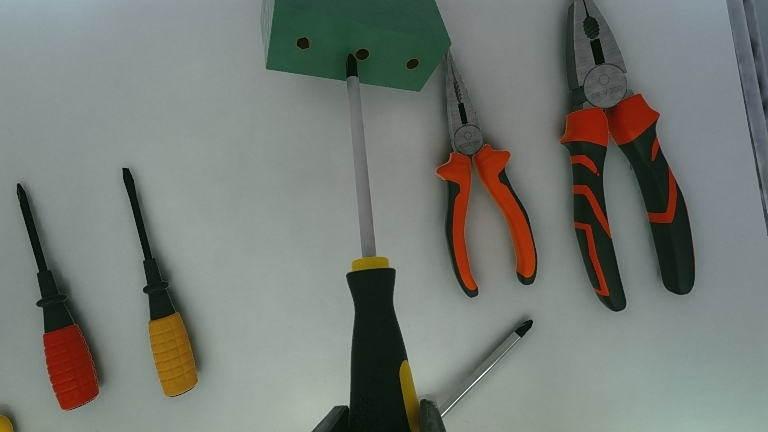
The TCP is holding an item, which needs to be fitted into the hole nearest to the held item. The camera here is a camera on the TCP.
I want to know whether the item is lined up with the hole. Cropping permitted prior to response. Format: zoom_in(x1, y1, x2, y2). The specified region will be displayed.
zoom_in(300, 20, 400, 120)
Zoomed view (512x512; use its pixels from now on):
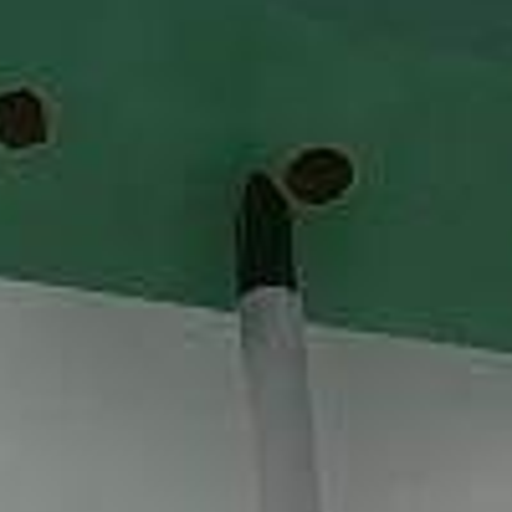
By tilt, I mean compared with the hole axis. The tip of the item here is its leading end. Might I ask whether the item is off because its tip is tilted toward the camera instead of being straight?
Yes
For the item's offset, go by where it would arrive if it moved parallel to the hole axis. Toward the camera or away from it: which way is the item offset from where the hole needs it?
Toward
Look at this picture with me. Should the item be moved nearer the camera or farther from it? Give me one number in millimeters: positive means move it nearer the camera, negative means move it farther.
-2.5 mm
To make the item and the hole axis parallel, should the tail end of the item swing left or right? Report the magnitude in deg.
right, 7°
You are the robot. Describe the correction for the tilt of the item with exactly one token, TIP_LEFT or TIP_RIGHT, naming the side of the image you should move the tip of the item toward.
TIP_LEFT
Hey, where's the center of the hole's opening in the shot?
[319, 176]
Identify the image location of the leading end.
[257, 177]
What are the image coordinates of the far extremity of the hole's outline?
[325, 203]
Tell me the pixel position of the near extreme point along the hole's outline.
[312, 148]
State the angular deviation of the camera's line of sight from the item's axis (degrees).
51°
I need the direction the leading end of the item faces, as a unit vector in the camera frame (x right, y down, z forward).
[-0.10, -0.97, 0.23]
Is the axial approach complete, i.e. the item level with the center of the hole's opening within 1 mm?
yes
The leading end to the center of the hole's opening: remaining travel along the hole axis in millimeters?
0.6 mm
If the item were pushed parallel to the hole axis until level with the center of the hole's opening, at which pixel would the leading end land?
[255, 172]
